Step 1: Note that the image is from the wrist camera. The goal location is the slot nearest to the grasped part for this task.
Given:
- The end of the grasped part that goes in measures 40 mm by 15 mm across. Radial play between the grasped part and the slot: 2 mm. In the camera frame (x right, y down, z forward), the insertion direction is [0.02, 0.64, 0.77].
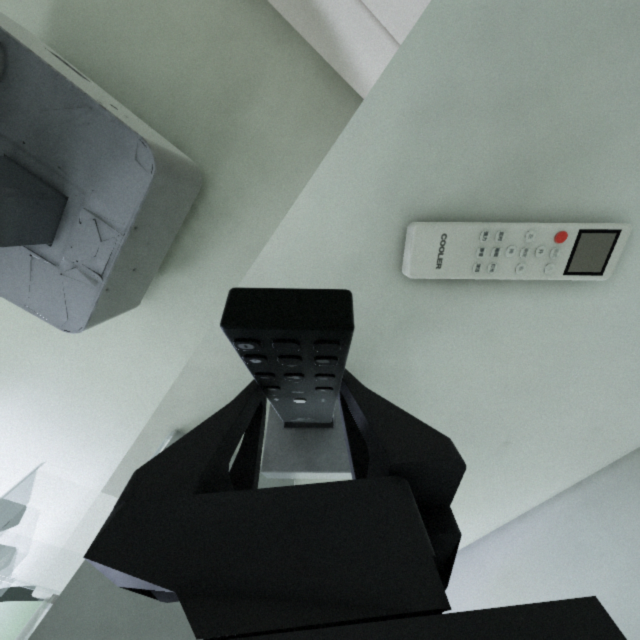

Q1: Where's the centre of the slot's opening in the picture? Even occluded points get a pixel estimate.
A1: (308, 416)
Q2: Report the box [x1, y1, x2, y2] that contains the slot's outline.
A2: [281, 405, 334, 428]
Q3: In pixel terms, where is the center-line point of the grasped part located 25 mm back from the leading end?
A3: (306, 405)
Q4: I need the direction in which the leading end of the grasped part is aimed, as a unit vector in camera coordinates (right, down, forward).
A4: [-0.01, 0.53, 0.85]
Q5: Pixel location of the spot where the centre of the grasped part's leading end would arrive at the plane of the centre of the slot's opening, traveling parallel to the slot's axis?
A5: (308, 416)
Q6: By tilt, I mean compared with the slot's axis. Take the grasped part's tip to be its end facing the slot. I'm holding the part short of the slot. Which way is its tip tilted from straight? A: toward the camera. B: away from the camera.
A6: B
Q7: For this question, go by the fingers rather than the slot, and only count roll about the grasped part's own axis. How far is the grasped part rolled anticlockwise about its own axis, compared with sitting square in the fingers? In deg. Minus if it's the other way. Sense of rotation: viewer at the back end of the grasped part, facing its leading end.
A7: -6
